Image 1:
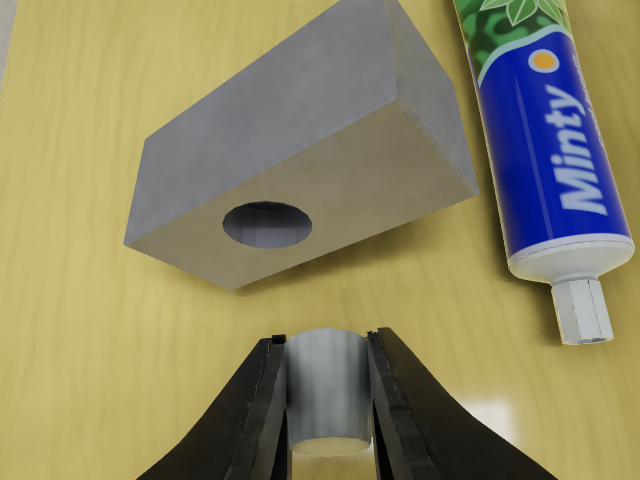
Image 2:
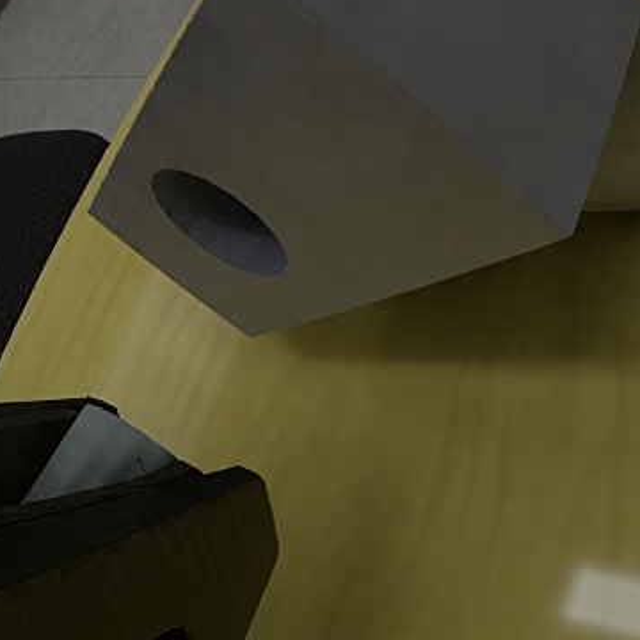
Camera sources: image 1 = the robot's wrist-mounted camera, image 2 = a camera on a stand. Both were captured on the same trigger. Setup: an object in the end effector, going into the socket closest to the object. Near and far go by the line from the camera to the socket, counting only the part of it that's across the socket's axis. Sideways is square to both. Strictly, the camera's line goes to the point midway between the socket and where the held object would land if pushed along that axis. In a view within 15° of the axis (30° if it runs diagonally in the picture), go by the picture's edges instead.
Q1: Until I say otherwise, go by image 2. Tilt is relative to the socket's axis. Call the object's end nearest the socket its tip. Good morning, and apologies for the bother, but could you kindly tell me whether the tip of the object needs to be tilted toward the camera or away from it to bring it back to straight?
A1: Toward
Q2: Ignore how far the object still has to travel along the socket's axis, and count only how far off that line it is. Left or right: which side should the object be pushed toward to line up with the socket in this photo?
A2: left
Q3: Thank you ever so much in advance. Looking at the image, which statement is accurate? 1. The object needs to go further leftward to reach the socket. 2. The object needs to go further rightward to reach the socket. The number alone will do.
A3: 1
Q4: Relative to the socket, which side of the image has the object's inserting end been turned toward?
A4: Right
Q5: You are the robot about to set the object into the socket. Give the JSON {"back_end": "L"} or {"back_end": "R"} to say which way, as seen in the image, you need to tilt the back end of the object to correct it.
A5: {"back_end": "R"}
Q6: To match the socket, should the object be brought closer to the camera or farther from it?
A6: Farther
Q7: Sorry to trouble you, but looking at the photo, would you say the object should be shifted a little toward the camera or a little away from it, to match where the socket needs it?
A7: away
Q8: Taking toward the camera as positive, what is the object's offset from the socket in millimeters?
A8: 9.3 mm
